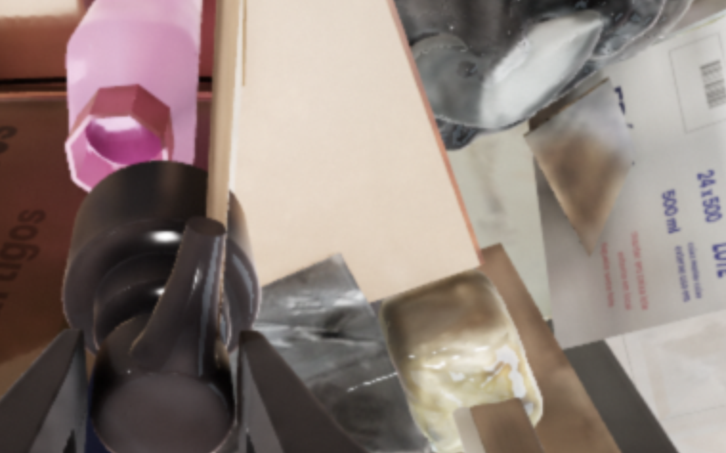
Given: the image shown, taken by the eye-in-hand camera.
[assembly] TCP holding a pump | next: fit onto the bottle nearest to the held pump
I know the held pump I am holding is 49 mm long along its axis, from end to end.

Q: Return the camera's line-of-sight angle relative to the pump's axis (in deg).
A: 32
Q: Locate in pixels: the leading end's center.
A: [160, 238]
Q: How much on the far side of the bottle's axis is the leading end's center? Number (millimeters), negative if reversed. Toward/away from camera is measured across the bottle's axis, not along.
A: -14
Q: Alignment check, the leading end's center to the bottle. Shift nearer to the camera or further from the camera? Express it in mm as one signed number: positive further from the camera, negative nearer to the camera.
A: +14
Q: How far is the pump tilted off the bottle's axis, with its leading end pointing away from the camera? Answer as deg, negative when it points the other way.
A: +2
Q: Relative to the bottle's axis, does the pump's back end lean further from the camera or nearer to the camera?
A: nearer
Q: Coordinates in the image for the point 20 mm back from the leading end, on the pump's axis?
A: [161, 298]
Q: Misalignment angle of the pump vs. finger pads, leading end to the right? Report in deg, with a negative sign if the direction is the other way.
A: -1
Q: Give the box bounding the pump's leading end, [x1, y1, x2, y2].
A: [73, 160, 247, 308]
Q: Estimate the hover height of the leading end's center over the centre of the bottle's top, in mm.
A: 54
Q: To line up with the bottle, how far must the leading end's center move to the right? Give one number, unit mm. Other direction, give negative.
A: -14
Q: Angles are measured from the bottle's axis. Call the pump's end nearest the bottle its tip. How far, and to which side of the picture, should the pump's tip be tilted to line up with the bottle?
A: 4° to the right
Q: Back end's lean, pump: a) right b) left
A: a
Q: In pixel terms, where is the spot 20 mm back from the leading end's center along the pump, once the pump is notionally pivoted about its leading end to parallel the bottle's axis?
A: [152, 300]
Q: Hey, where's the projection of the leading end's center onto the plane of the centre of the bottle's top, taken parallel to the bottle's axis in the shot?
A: [176, 125]
